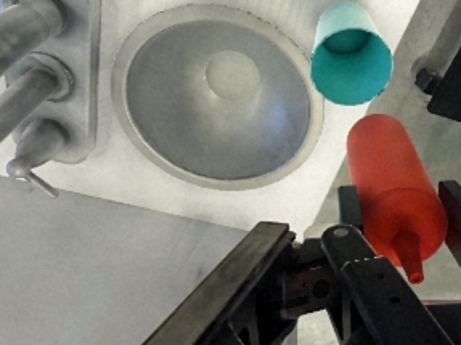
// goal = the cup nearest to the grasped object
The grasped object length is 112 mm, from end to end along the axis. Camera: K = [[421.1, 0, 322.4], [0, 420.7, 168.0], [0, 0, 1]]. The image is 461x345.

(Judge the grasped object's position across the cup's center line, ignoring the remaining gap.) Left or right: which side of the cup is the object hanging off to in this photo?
right

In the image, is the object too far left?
No

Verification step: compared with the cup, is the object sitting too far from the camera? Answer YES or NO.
YES

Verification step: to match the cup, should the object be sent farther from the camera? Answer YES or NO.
NO

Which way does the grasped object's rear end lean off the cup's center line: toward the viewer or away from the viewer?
toward
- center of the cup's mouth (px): [351, 69]
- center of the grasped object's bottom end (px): [376, 141]
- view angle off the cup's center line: 25°
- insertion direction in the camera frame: [-0.02, -0.61, 0.79]
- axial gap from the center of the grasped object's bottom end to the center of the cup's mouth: 34 mm
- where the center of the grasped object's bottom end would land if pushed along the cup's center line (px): [370, 110]
